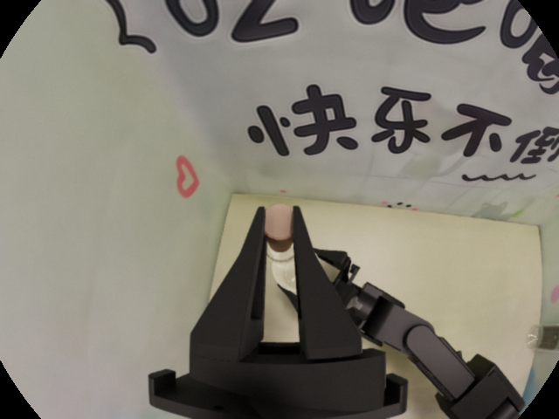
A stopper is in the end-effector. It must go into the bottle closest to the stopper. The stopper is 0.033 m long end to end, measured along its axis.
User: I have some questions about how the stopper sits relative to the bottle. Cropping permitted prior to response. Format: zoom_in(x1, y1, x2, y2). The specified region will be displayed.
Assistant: zoom_in(220, 200, 320, 300)
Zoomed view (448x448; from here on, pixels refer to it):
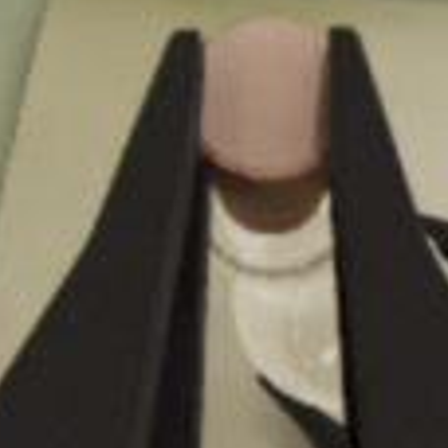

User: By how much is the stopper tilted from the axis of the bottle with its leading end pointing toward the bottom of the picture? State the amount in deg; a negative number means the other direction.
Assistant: 9

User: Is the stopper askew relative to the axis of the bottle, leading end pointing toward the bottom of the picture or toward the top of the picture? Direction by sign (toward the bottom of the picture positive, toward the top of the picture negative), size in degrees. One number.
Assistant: 9

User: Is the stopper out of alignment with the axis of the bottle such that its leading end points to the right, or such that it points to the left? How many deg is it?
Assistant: left, 8 degrees

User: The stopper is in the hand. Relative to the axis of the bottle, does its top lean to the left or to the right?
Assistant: right
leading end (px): (271, 185)
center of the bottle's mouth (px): (275, 191)
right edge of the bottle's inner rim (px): (345, 188)
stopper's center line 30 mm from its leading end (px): (270, 102)
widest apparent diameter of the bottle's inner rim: 139 px
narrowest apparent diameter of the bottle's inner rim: 132 px
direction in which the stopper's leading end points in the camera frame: [0.01, 0.49, 0.87]
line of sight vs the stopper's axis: 21 degrees
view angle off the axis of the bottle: 14 degrees

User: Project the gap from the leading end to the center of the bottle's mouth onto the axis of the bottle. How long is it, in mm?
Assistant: Unclear when looking along the axis: roughly 0 to 7 mm. A look from the side would help.
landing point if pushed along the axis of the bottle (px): (273, 189)
